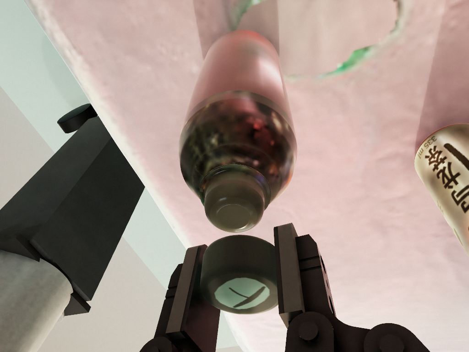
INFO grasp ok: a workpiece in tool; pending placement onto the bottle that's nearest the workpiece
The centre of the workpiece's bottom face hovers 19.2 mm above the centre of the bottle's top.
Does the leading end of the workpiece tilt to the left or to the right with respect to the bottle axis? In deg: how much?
Left, 0.9°
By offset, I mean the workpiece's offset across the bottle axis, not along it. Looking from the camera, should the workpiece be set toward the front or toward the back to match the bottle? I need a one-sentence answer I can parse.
It should be set toward the front.
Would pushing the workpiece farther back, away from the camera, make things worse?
Yes
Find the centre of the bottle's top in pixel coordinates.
(233, 216)
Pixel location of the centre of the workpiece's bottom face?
(243, 258)
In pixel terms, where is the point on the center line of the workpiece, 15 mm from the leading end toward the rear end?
(241, 293)
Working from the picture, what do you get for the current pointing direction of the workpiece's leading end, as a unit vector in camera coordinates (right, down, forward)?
[0.06, -0.60, 0.80]
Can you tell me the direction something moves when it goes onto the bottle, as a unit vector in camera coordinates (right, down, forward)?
[0.07, -0.58, 0.81]
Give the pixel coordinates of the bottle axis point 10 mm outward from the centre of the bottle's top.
(231, 234)
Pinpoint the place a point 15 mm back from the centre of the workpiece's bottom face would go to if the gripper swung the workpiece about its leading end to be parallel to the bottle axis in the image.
(240, 293)
